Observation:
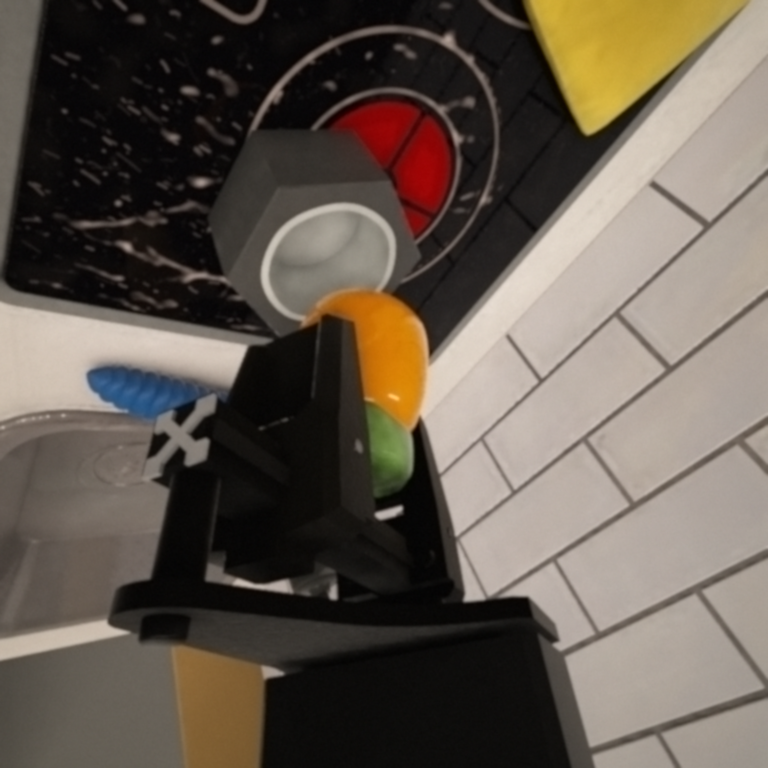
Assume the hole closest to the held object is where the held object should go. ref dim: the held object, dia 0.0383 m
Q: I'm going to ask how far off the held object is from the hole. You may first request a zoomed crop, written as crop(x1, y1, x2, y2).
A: crop(240, 160, 510, 430)
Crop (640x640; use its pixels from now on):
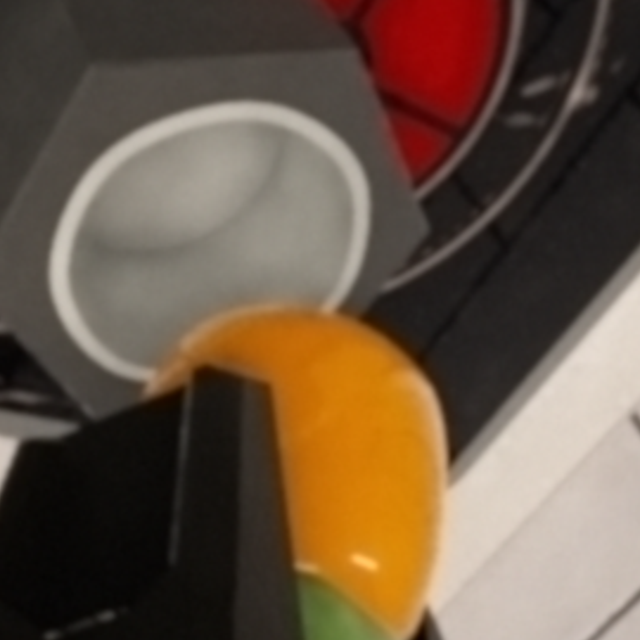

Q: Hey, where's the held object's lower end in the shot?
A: (299, 382)

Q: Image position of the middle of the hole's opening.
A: (216, 258)

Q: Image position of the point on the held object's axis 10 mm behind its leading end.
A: (288, 449)

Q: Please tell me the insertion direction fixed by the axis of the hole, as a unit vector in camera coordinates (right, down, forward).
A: [-0.37, -0.74, 0.56]

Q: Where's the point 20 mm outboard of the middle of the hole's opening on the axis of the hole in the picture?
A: (267, 359)

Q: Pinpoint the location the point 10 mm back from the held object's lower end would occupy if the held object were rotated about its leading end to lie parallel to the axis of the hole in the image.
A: (329, 440)

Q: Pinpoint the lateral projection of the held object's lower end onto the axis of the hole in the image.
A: (273, 372)

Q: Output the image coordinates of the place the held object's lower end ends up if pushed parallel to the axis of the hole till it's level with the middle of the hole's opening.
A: (240, 270)

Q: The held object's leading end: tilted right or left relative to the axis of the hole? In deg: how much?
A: Right, 28°

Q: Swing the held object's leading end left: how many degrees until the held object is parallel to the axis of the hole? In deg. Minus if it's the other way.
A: +28

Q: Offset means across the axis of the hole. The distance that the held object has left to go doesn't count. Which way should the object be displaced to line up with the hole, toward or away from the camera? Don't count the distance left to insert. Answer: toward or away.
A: toward

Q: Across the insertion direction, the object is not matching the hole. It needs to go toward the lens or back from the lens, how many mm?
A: Toward the lens, 3.8 mm.
